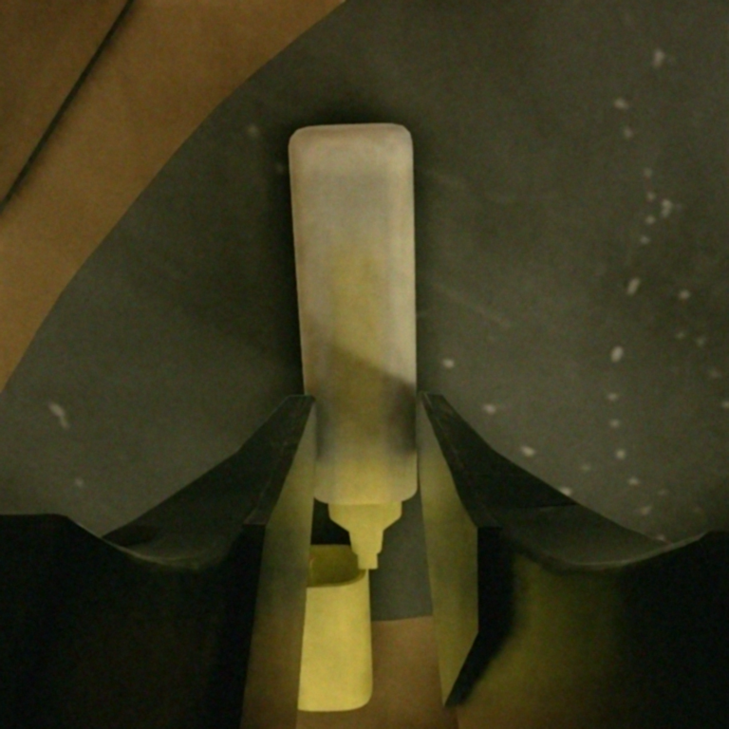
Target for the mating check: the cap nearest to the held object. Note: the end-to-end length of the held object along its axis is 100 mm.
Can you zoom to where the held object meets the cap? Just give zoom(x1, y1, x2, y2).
zoom(200, 400, 500, 700)
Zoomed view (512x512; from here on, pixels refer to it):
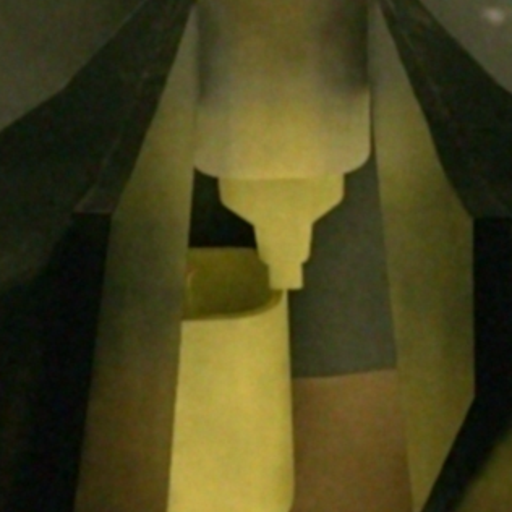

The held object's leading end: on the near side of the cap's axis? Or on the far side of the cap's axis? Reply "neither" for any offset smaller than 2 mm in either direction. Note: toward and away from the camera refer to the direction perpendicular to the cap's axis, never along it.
near side

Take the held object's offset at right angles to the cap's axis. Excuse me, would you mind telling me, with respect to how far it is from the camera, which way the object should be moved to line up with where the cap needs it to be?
Farther from the camera

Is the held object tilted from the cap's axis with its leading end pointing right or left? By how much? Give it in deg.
0°

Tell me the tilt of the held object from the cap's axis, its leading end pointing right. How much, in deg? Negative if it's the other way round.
0

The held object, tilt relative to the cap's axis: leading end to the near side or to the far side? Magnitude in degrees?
1° to the near side
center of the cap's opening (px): [202, 282]
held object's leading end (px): [285, 286]
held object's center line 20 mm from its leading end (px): [280, 164]
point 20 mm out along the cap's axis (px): [192, 164]
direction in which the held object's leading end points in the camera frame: [0.03, 0.92, 0.39]
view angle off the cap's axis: 51°
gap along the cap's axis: 1.3 mm
